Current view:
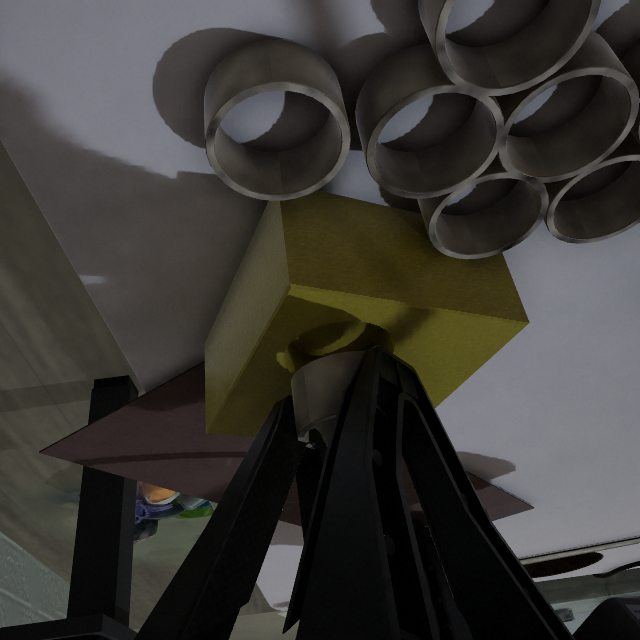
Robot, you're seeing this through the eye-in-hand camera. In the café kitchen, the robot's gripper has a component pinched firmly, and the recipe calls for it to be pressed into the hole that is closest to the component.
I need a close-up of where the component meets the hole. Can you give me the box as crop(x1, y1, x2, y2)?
crop(200, 240, 450, 490)
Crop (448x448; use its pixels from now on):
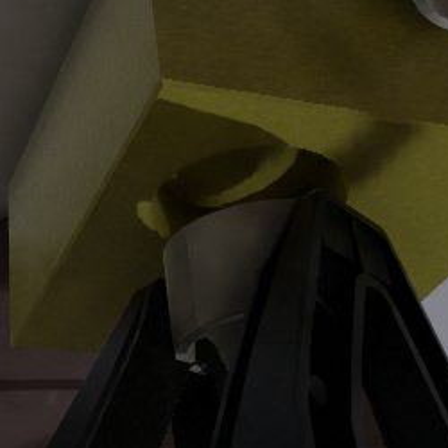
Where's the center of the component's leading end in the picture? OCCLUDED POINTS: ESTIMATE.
(263,244)
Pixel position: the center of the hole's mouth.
(249,204)
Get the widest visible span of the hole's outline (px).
201 px
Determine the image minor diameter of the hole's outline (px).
105 px
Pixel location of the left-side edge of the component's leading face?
(163,260)
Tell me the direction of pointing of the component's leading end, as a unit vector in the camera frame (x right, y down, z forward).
[-0.12, -0.86, 0.49]
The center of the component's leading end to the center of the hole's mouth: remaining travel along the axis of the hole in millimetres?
6.6 mm
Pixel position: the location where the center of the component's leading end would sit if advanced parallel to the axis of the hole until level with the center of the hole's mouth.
(256,201)
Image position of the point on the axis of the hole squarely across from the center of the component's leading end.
(256,247)
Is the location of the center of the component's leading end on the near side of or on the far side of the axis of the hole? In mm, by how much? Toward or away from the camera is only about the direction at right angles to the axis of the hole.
near side, 0.4 mm
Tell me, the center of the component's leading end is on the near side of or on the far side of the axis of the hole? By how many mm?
near side, 0.4 mm
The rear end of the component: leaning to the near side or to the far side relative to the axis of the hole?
far side
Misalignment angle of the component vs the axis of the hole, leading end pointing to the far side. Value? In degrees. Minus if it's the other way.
-6
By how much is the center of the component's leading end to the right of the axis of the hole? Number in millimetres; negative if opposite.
0.9
